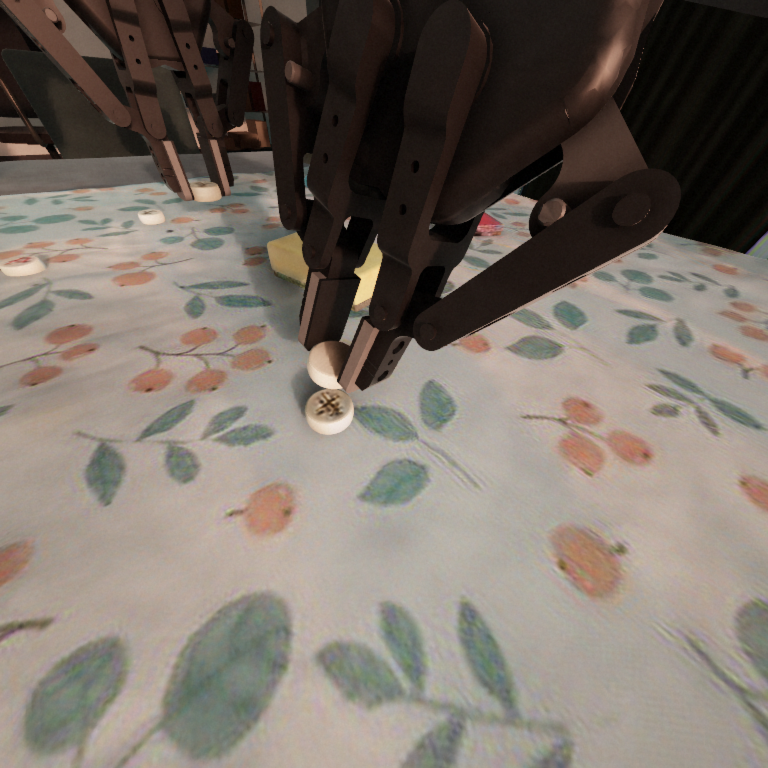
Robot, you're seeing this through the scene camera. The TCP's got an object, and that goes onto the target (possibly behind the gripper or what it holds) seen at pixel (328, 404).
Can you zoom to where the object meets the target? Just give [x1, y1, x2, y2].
[280, 330, 390, 440]
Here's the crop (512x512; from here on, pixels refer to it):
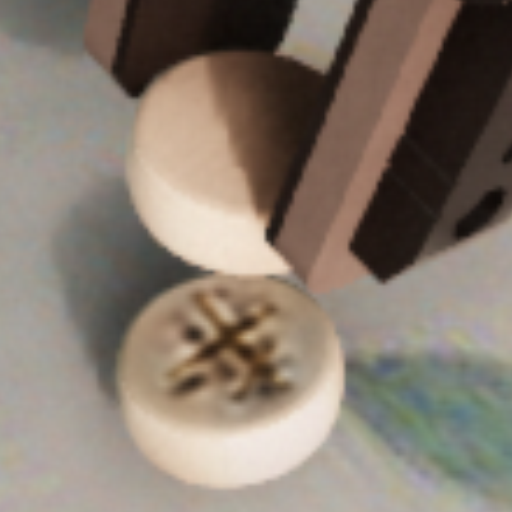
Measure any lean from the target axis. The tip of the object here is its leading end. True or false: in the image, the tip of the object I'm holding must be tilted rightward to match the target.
True
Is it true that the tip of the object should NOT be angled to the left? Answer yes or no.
yes
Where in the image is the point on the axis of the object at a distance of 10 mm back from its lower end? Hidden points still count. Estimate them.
(254, 127)
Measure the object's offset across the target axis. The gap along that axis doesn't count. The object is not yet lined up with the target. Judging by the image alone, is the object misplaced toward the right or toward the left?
Toward the right
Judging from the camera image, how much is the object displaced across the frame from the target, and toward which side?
3.8 mm toward the right
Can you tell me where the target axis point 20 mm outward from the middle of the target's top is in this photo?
(209, 216)
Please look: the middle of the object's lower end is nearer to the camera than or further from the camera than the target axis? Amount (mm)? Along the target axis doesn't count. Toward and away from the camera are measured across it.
further, 9.9 mm
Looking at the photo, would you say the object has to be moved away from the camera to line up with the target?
No
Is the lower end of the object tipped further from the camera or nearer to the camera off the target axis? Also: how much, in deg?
further, 7 degrees
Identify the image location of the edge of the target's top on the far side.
(218, 267)
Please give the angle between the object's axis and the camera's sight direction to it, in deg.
41 degrees
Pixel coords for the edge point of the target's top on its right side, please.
(337, 332)
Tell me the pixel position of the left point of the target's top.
(113, 361)
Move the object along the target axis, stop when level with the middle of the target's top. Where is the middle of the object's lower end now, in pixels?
(254, 276)
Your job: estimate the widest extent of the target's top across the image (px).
224 px
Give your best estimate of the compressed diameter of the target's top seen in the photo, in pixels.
167 px
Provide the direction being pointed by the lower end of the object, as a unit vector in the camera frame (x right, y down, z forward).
[-0.23, 0.61, 0.76]
